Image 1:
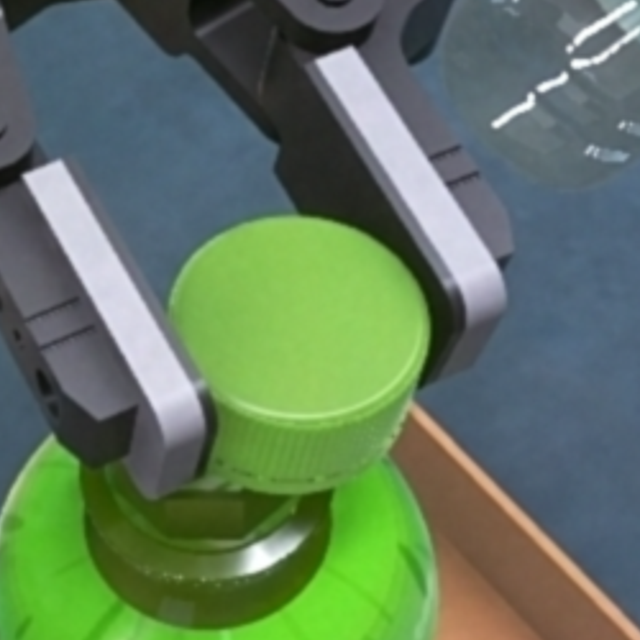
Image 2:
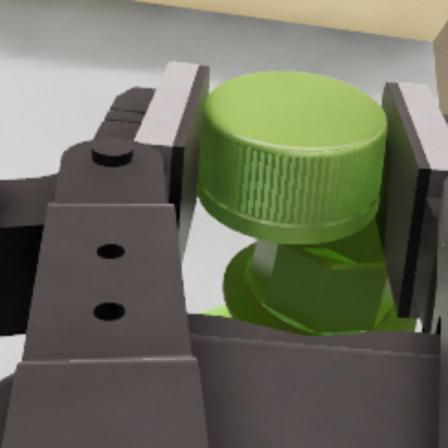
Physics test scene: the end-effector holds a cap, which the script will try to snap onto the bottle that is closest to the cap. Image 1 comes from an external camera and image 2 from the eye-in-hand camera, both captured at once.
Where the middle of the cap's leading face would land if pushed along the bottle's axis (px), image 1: (279, 399)
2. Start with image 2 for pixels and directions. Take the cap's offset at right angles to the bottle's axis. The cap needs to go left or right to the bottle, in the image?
Right
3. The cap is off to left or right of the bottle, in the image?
Left
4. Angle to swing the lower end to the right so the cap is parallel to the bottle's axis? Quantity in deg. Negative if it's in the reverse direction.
-5.7
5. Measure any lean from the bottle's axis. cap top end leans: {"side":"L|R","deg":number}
{"side":"L","deg":5.7}
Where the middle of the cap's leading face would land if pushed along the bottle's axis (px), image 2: (283, 209)
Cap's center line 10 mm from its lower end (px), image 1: (291, 342)
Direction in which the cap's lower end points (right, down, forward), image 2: [-0.08, 0.93, 0.35]
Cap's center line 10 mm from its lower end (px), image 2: (293, 138)
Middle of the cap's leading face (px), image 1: (280, 386)
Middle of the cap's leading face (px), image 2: (287, 191)
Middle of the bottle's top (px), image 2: (337, 225)
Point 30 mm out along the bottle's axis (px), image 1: (206, 288)
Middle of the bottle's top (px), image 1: (205, 416)
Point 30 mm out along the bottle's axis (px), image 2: (377, 60)
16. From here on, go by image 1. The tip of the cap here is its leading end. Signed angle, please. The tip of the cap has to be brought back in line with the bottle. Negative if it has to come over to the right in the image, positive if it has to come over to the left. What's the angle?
-5.0°
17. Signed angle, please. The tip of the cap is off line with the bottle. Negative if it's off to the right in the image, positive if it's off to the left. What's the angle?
5.0°
